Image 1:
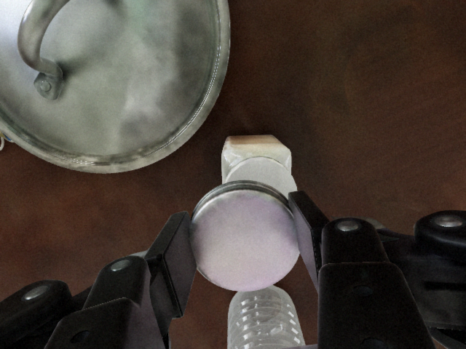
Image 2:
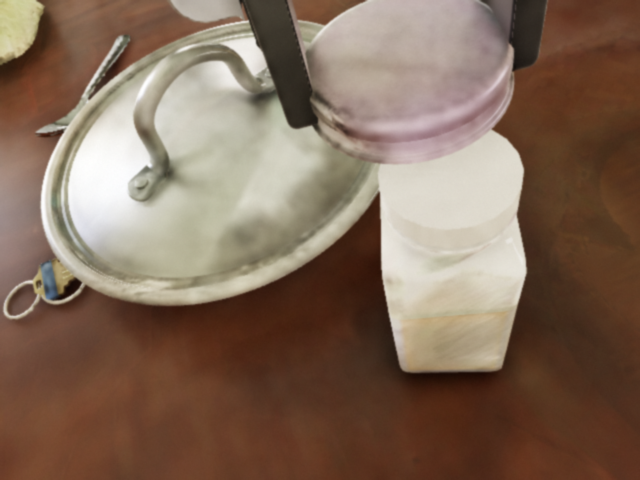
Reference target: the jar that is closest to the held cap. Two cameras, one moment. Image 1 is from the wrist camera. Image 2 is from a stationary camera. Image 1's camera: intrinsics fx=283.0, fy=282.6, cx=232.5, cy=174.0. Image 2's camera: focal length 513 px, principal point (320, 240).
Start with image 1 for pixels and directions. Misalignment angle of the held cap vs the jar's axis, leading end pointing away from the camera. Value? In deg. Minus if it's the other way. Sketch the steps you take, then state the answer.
If it were straight, the held cap would be seen about 26° from end-on
It's seen about 27° from end-on
Its back end leans 27 - 26 = 1° away from the camera, so its leading end points towards the camera
Answer: -1

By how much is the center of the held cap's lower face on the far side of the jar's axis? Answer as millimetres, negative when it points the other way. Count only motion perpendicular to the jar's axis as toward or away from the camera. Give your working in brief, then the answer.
Image 1: leading end at (243, 231), jar at (260, 196)
Image 2: leading end at (406, 89), jar at (448, 171)
Let g be the gap along the axis, d the offset away from image 1's camera, and s the offset to the right in image 1
s ≈ -10.2 mm
In image 1 it looks 11.9 mm out along the axis: 0.33 g + 0.94 d + 0.1 s = 11.9
In image 2 it looks 18.0 mm out along the axis: 0.65 g - 0.74 d + 0.18 s = 18.0
Solving: g = 33.0 mm, d = 2.2 mm
Answer: 2.2

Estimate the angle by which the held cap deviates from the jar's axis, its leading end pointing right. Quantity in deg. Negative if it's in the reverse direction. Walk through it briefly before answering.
Leading end at (243, 231)
10 mm back along its center line: (244, 243)
If it were straight, that would be at (244, 242)
The difference has a component of 0.6 px left
At about 2.66 px/mm, that's 0.6 / 2.66 = 0.2 mm
Its back end leans asin(0.2 / 10) = 1° that way, so its leading end points right
Answer: 1
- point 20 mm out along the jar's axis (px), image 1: (264, 210)
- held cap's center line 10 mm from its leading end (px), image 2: (402, 52)
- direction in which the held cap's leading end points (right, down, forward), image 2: [0.21, 0.53, 0.82]
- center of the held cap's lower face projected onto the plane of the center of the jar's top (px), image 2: (413, 184)
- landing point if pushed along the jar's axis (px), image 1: (241, 203)

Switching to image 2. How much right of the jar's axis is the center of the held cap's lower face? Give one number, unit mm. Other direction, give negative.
-9.6
